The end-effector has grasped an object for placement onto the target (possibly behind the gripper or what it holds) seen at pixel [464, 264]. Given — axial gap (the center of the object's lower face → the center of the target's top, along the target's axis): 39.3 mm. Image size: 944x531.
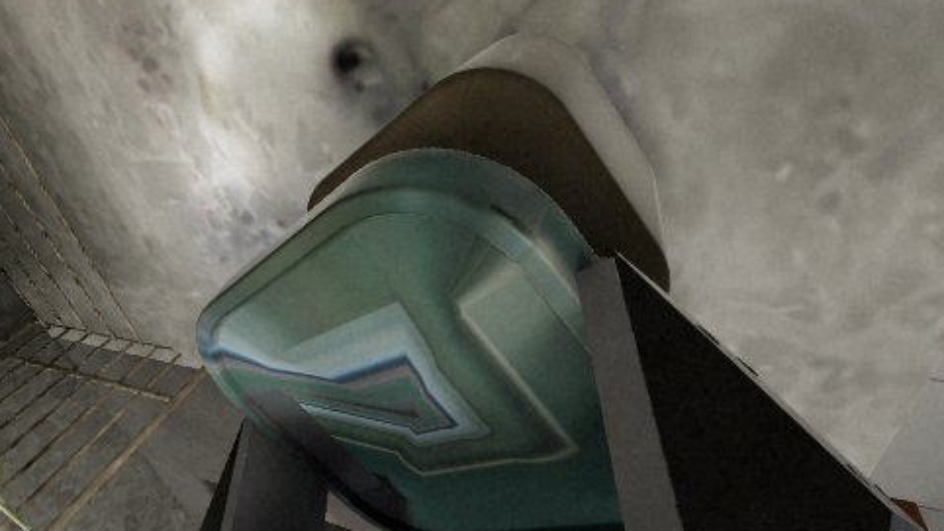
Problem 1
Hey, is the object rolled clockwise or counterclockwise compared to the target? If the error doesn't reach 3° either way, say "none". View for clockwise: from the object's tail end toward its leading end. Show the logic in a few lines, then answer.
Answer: Across its leading end, its midline runs from (291, 226) to (546, 501)
Matched to the target, that would run from (293, 224) to (543, 501)
So it's rolled about 1° counterclockwise
Final answer: none

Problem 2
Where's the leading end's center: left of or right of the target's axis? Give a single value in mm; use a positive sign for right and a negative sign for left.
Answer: 5.1

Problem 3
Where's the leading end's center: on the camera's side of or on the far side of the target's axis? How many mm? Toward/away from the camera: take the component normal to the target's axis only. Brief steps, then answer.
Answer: Leading end at (431, 377), target at (464, 264)
Gap along the axis ≈ 39.3 mm
Pushed straight on, it lands at (475, 281)
Its miss has a component of 11.1 px away from the camera
Scale that way ≈ 2.61 px/mm
Offset = 11.1 / 2.61 = 4.3 mm
Final answer: Far side, 4.3 mm

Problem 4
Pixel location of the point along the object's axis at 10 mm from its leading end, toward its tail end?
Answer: (417, 410)

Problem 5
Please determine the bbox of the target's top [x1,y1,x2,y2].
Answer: [304, 77, 667, 385]

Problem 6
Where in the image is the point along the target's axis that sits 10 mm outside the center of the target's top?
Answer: (454, 284)

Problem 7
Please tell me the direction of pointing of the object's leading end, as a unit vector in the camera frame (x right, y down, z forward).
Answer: [0.36, -0.56, 0.75]

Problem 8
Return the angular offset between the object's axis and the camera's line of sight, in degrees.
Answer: 52°

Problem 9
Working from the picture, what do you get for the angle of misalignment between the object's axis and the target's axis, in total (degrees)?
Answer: 0°

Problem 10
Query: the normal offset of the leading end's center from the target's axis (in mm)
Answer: 6.6 mm
